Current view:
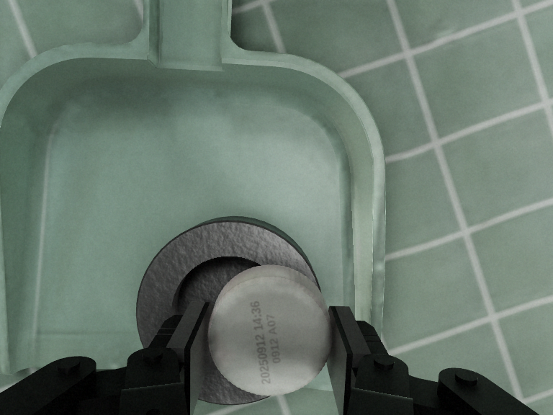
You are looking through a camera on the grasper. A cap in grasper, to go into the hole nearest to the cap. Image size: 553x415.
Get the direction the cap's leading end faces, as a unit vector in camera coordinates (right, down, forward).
[0.01, -0.15, 0.99]

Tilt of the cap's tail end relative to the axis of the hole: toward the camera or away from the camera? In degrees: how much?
away, 5°

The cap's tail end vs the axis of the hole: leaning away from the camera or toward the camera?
away

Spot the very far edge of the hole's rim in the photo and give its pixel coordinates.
(218, 370)

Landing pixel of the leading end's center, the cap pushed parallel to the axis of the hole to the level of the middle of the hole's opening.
(270, 317)

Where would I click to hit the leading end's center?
(270, 320)

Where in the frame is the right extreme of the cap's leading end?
(327, 331)

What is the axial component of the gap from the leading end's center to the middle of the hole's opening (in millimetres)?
3 mm

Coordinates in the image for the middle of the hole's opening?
(229, 314)
